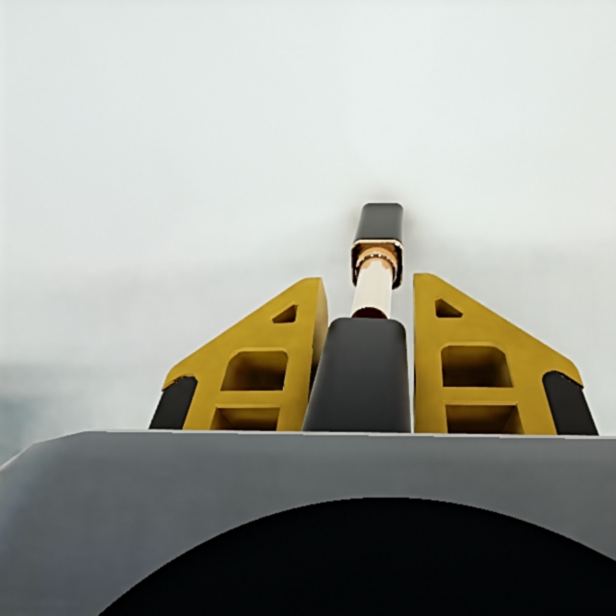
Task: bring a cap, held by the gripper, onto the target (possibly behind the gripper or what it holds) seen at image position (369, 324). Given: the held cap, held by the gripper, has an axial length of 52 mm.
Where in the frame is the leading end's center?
(366, 353)
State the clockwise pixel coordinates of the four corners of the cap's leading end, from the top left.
(328, 316), (406, 319), (403, 389), (327, 385)
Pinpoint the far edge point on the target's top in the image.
(366, 342)
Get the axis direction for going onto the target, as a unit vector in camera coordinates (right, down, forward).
[0.15, -0.41, 0.90]
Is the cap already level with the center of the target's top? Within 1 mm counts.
no
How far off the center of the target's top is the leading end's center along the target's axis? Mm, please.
22 mm
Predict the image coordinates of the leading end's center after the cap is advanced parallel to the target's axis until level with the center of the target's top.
(372, 307)
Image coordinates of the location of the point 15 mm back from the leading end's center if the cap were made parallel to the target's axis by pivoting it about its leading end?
(360, 396)
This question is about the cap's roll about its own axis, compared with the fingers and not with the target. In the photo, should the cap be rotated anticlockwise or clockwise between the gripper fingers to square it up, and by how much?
It should be rotated 3° anticlockwise between the fingers.
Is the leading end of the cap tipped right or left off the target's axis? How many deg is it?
1 degree left
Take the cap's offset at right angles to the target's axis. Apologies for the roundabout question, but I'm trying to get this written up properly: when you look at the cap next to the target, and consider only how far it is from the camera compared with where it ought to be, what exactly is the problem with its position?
It's too close to the camera
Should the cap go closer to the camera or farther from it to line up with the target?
Farther
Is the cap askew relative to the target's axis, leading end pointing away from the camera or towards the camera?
away
